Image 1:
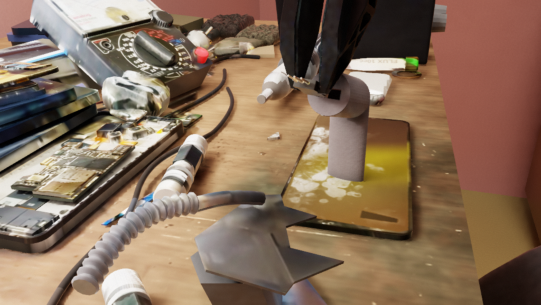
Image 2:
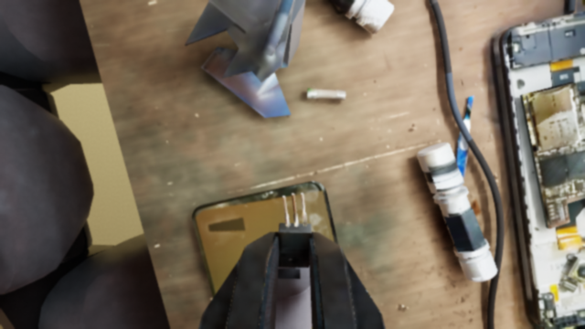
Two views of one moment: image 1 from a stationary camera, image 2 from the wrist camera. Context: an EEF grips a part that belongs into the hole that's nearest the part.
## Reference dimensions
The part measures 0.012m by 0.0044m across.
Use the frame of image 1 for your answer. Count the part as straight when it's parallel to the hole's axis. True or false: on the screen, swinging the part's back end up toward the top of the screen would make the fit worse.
True

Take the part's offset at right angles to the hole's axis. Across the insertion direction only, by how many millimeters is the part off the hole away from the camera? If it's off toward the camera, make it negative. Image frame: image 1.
+3.5 mm
